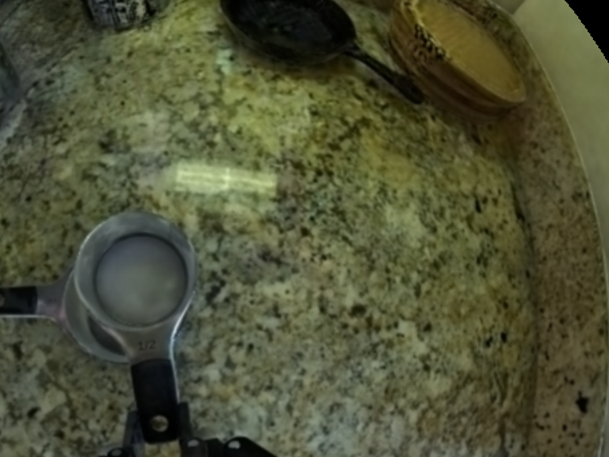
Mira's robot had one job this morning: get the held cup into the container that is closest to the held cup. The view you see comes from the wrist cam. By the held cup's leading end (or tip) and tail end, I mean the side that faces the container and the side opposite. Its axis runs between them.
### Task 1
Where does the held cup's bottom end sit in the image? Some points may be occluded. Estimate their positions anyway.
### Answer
[140, 279]
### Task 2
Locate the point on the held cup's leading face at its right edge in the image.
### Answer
[188, 279]
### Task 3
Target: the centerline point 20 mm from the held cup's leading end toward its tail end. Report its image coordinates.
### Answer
[137, 274]
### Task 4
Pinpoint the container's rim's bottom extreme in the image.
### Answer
[123, 362]
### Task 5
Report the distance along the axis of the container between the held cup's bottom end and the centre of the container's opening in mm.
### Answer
Unclear when looking along the axis: probably 0 to 13 mm. A side view would help.
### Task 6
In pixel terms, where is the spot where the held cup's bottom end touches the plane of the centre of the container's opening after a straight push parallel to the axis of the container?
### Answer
[140, 280]
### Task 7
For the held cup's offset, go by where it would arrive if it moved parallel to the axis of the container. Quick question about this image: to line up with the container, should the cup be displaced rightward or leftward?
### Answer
It should be displaced leftward.
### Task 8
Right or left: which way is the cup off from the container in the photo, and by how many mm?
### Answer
Right, 11.6 mm
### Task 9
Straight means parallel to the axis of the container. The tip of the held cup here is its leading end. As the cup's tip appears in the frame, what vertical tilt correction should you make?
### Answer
Tip tilted down
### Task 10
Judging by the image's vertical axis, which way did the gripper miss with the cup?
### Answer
Up
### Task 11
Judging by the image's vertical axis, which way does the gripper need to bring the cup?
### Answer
Down
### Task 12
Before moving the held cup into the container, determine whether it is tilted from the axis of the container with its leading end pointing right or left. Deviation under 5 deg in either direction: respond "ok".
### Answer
ok
